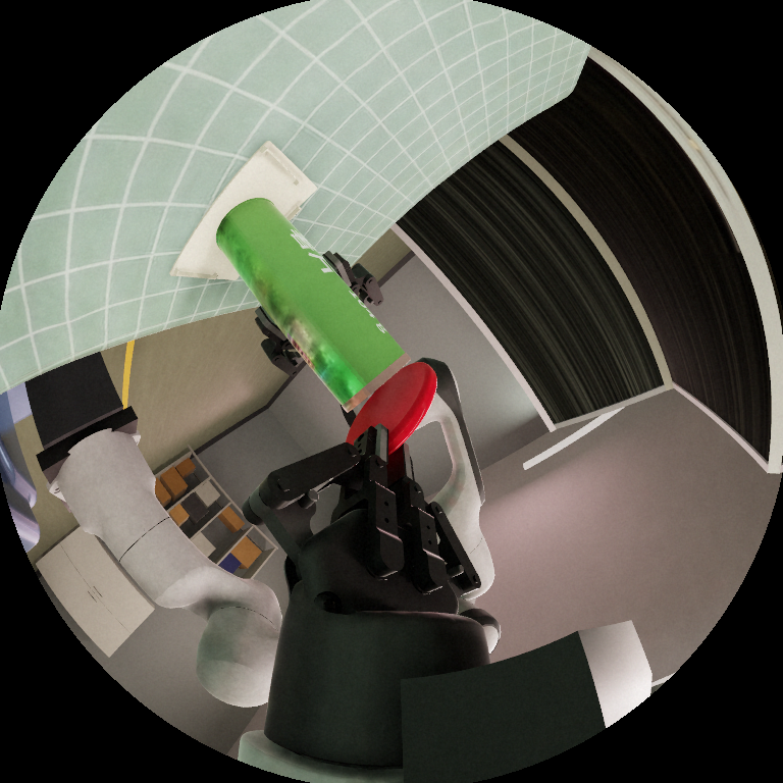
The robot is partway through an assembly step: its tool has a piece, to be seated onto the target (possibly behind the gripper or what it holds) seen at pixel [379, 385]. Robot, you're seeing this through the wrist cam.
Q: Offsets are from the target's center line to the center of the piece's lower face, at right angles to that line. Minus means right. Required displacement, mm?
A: -9 mm
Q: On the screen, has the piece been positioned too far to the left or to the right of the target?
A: It has been positioned too far to the left.
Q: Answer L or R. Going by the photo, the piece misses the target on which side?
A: L
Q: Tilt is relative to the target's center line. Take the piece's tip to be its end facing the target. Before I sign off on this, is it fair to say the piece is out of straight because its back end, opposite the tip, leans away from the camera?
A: Yes
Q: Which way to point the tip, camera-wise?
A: Away from the camera.
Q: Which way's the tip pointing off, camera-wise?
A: Toward the camera.
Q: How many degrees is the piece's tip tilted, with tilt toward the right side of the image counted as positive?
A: -9.2°
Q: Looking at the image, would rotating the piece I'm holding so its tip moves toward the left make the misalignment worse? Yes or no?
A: Yes
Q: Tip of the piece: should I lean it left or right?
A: Right.
